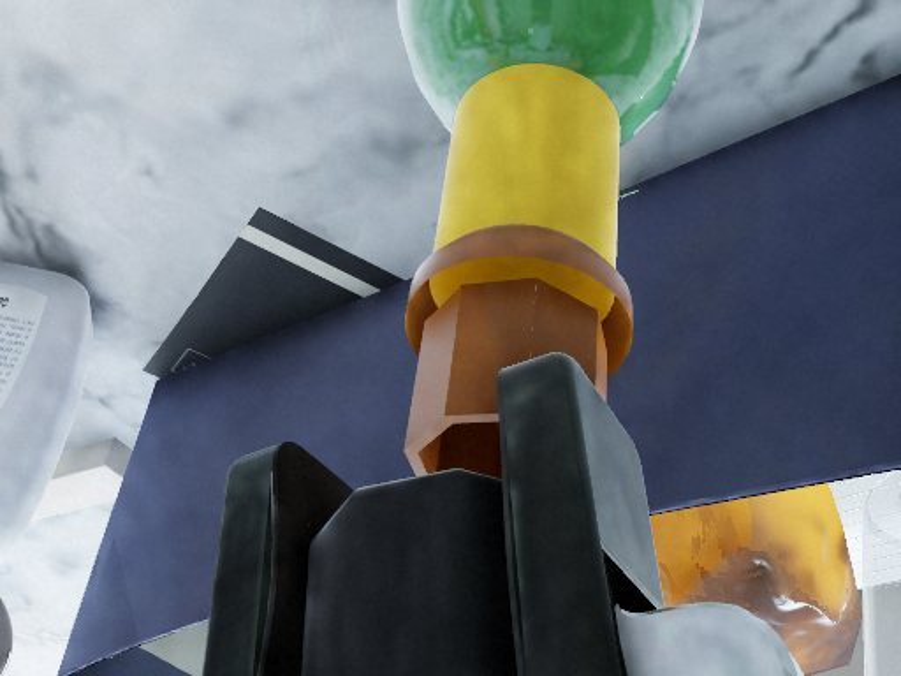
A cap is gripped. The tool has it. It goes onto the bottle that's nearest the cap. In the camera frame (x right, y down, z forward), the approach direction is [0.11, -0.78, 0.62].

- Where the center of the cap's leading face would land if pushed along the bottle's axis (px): (456, 448)
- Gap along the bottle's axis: 10.2 mm
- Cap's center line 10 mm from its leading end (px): (449, 627)
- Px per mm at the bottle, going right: 9.3
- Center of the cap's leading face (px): (445, 534)
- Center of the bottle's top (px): (504, 468)
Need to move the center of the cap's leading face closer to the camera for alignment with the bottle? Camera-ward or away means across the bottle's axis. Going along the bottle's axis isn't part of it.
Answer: No
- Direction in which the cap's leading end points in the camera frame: [-0.04, -0.77, 0.64]
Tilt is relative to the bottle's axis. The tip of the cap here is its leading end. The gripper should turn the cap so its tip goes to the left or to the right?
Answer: So the tip goes to the right.
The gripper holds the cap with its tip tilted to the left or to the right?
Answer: The tip is tilted to the left.
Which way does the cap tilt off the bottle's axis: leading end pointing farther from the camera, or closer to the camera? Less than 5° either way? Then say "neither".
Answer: neither
